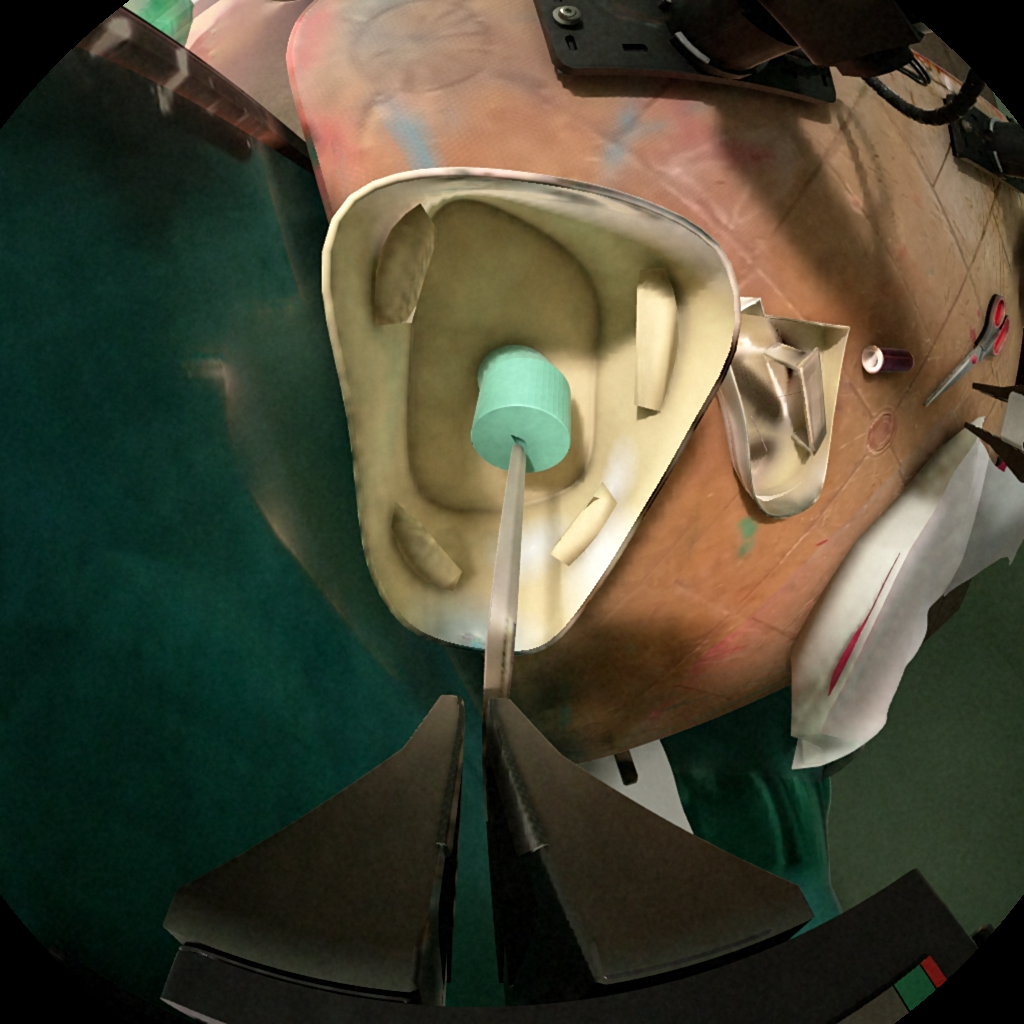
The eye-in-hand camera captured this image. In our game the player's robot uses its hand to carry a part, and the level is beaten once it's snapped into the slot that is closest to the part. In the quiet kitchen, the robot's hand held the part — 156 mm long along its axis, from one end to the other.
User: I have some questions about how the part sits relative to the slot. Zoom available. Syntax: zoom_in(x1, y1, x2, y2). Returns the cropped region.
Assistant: zoom_in(470, 420, 570, 520)
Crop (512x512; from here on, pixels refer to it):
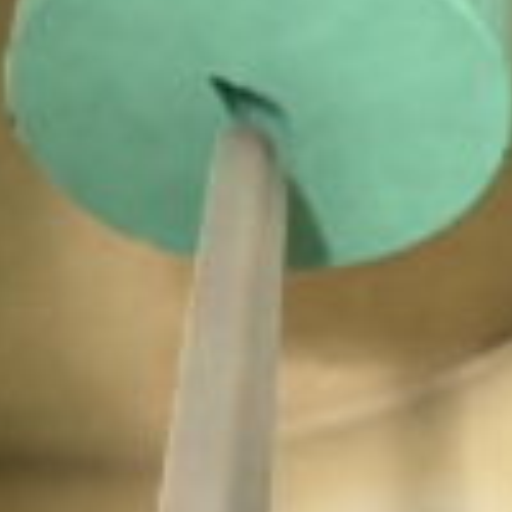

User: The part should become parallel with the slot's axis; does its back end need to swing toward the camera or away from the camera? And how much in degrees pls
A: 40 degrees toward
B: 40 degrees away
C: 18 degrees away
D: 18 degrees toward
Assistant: C

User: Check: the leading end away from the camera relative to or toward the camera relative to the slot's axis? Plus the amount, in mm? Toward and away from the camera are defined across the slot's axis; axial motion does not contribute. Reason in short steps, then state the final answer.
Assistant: Leading end at (256, 137), slot at (257, 113)
Gap along the axis ≈ 1.2 mm
Pushed straight in, it lands at (257, 127)
Its miss has a component of 14.1 px away from the camera
Scale that way ≈ 7.52 px/mm
Offset = 14.1 / 7.52 = 1.9 mm
So: Away, 1.9 mm

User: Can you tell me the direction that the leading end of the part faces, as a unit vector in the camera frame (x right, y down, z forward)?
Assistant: [0.06, -0.62, 0.78]
